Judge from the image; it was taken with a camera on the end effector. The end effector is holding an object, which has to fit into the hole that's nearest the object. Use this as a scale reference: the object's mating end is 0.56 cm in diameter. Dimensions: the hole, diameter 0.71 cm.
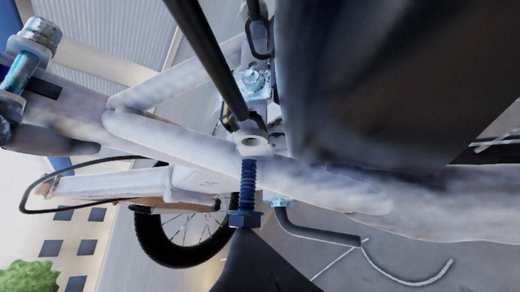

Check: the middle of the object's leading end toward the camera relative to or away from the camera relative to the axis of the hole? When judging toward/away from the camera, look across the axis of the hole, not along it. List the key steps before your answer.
Leading end at x=249, y=161, hole at x=251, y=142
Gap along the axis ≈ 6.3 mm
Pushed straight in, it lands at x=250, y=144
Its miss has a component of 2.6 px away from the camera
Scale that way ≈ 1.13 px/mm
Offset = 2.6 / 1.13 = 2.3 mm
Answer: Away
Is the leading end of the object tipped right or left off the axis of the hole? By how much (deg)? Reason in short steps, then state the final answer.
Leading end at x=249, y=161
20 mm back along its center line: x=245, y=220
If it were straight, that would be at x=246, y=220
The difference has a component of 0.9 px left
At about 3.13 px/mm, that's 0.9 / 3.13 = 0.3 mm
Its back end leans asin(0.3 / 20) = 1° that way, so its leading end points right
Answer: Right, 1°
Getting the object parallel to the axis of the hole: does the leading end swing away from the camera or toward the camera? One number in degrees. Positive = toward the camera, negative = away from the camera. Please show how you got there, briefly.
If it were straight, the object would be seen about 71° from end-on
It's seen about 75° from end-on
Its back end leans 75 - 71 = 4° away from the camera, so its leading end points toward the camera
Answer: -4
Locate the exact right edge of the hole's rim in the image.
x=261, y=142
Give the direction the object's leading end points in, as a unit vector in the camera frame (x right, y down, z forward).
[0.04, -0.95, 0.32]
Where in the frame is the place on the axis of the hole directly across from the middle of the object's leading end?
x=250, y=158
